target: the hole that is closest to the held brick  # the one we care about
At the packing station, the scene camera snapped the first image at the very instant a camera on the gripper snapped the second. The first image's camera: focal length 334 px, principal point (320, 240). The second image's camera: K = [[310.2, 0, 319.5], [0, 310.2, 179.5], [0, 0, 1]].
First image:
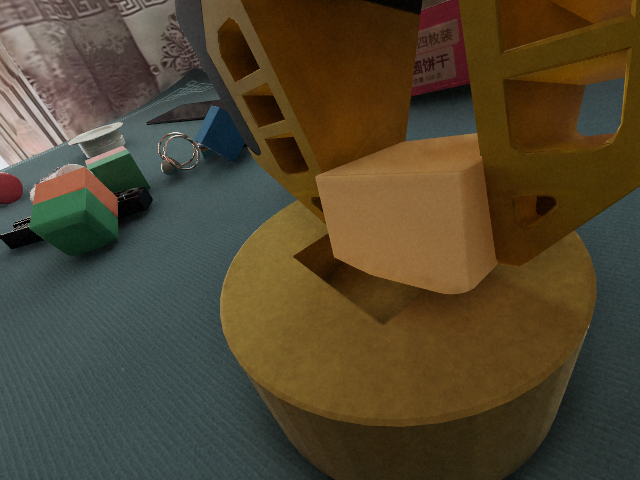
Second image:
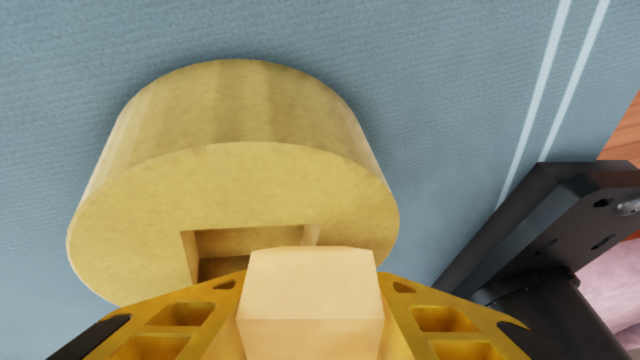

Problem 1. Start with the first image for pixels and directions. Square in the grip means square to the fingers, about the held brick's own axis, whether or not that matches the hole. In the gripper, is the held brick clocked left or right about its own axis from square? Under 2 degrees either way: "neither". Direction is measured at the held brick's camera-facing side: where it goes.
neither
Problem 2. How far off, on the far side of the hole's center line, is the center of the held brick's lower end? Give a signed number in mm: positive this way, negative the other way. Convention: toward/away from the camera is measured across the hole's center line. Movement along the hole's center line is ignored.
-12.5
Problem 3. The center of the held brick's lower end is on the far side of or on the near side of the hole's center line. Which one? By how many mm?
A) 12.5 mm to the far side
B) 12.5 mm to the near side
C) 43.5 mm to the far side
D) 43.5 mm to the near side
B
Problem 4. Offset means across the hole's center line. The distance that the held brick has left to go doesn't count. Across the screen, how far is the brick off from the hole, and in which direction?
12.8 mm to the right
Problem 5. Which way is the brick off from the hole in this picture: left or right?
right
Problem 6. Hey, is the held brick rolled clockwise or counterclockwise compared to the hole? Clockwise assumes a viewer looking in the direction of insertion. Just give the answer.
counterclockwise
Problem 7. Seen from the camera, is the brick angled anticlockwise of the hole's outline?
Yes
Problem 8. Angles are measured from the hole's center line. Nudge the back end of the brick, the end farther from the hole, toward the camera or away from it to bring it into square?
Toward the camera
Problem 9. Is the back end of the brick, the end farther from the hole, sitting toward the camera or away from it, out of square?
Away from it
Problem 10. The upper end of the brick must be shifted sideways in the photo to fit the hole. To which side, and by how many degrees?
Right, 2°
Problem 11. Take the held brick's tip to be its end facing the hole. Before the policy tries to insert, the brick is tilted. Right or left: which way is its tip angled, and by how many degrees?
Right, 2 degrees
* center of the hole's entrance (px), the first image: (381, 248)
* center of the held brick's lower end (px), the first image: (435, 257)
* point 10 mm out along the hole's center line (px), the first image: (377, 218)
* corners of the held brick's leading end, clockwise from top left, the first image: (351, 273), (416, 229), (524, 241), (466, 303)
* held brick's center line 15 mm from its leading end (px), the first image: (428, 194)
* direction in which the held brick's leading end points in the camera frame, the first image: [0.22, 0.91, 0.35]
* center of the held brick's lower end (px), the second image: (313, 274)
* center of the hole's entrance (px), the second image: (253, 263)
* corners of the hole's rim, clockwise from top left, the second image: (179, 230), (322, 223), (304, 285), (195, 296)
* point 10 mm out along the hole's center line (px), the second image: (254, 294)
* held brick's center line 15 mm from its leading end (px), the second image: (312, 320)
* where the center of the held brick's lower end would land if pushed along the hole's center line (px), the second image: (310, 258)
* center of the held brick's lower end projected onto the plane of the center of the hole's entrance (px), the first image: (436, 276)
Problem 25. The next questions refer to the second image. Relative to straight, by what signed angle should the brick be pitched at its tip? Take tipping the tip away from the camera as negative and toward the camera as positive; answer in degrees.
+11°
